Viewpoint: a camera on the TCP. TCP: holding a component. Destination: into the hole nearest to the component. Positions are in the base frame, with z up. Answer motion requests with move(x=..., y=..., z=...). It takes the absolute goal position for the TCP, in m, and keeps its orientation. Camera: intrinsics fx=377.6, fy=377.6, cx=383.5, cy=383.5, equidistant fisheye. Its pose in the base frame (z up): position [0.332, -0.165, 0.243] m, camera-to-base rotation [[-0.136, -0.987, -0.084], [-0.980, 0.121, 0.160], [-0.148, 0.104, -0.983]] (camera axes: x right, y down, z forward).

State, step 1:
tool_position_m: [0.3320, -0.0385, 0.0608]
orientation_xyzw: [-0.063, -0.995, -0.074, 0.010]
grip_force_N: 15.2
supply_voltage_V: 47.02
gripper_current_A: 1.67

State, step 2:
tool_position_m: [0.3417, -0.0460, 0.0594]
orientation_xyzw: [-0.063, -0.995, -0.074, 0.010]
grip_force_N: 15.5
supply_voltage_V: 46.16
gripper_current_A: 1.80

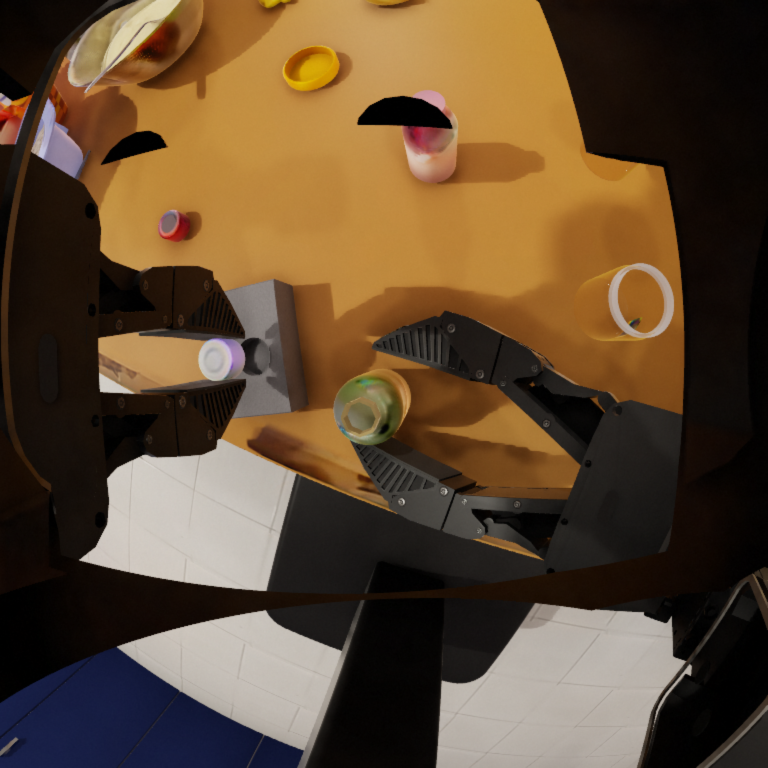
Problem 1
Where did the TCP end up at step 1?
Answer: [0.3320, -0.0385, 0.0608]

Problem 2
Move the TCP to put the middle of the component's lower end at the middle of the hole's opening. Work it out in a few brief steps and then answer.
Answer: Now at [0.3417, -0.0460, 0.0594]
Move by [-0.0001, -0.0029, -0.0251]
x: 0.3417 - 0.0001 = 0.3416
y: -0.0460 - 0.0029 = -0.0489
z: 0.0594 - 0.0251 = 0.0343
Final answer: move(x=0.3416, y=-0.0489, z=0.0343)

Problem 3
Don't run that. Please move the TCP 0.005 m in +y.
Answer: move(x=0.3417, y=-0.0410, z=0.0594)

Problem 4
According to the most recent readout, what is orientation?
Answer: [-0.063, -0.995, -0.074, 0.010]
